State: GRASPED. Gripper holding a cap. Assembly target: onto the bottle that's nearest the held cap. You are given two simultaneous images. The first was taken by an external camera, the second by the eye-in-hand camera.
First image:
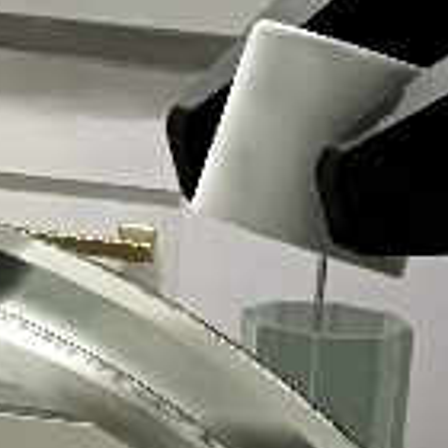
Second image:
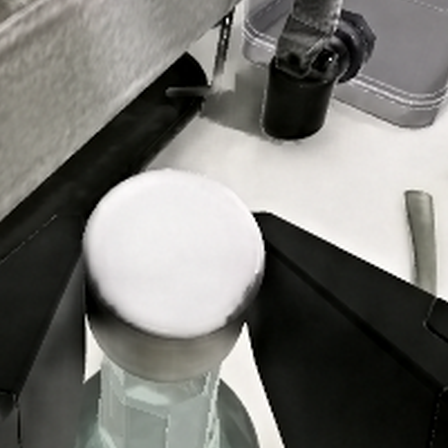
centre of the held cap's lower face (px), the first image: (295, 245)
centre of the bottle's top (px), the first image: (327, 319)
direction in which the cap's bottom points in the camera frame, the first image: [-0.31, 0.95, 0.03]
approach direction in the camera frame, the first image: [-0.06, 0.98, 0.19]
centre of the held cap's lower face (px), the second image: (163, 303)
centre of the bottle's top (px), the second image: (161, 361)
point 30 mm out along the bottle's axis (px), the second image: (168, 227)
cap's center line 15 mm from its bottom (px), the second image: (170, 264)
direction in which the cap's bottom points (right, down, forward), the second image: [0.05, 0.53, 0.85]
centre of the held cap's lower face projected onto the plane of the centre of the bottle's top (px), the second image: (162, 334)
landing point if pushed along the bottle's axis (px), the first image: (288, 320)
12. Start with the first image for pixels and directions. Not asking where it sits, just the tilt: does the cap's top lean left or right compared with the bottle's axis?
right
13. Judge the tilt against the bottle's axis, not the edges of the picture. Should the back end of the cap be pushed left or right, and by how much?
Left, 13°
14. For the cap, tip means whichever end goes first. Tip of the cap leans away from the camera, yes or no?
No
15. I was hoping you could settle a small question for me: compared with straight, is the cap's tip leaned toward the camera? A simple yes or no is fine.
Yes
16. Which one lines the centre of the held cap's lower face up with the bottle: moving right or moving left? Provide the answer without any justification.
right
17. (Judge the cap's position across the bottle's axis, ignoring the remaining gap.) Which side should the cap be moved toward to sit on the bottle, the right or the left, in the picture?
right
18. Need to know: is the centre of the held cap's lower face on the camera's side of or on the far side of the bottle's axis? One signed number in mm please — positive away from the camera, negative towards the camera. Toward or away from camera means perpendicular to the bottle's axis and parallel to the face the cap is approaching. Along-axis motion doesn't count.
-2.4
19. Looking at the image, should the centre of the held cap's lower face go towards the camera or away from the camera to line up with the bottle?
away
